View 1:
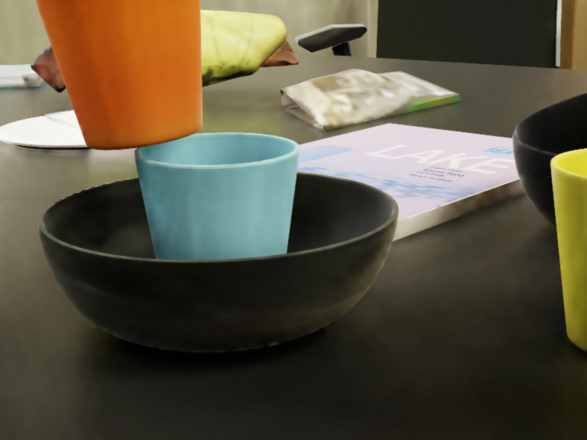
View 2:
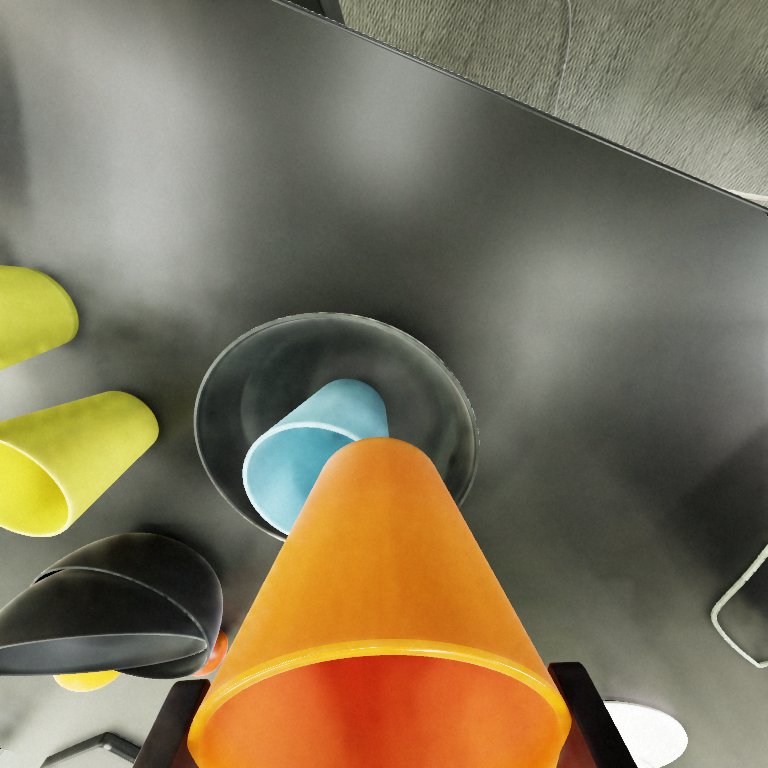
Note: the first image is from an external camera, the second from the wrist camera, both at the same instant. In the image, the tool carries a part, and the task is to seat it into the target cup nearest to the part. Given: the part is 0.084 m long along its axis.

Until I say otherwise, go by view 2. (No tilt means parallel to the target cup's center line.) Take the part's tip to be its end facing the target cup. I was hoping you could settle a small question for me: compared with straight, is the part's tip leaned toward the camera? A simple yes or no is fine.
No
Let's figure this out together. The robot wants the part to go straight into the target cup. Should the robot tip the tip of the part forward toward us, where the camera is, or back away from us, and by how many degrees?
Forward toward us, 3.2 degrees.
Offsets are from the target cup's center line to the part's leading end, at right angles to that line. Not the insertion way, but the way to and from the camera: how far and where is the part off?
19 mm too close to the camera
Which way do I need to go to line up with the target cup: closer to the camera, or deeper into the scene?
Deeper into the scene.
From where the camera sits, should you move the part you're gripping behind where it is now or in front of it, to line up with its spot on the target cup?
Behind
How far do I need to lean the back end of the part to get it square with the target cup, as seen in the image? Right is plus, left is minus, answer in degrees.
-6.0°
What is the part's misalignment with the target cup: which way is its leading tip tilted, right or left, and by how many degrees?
Left, 6.0 degrees
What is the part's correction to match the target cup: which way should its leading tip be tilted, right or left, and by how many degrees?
Right, 6.0 degrees
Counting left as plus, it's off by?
-28 mm
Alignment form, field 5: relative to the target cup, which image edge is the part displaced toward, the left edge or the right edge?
Right edge
